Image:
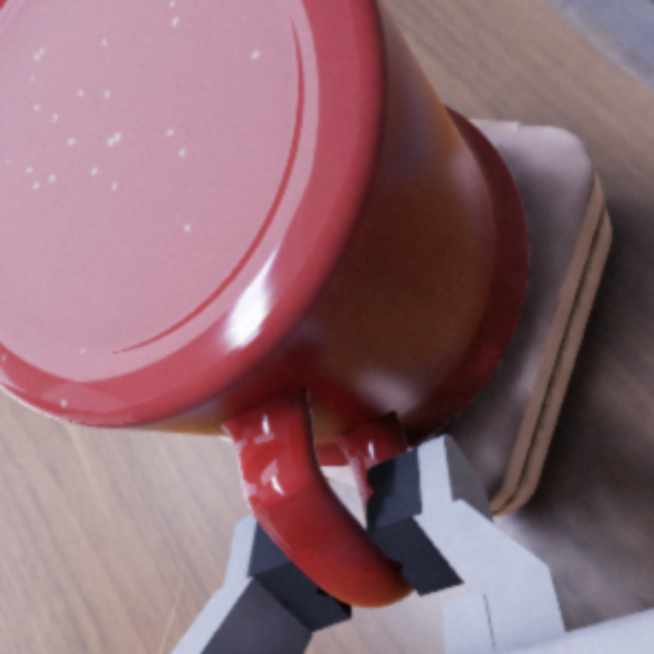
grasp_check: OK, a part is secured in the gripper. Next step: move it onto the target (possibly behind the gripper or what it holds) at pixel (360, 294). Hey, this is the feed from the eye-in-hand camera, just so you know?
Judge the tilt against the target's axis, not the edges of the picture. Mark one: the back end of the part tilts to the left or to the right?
right

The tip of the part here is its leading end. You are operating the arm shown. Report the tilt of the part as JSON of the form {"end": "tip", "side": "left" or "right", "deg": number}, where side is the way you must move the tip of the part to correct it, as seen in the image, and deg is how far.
{"end": "tip", "side": "right", "deg": 3}

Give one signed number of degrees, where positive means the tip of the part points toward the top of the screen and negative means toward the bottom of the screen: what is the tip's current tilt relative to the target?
3

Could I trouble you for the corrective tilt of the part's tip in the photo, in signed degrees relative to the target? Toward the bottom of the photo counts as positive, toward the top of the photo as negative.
+3°
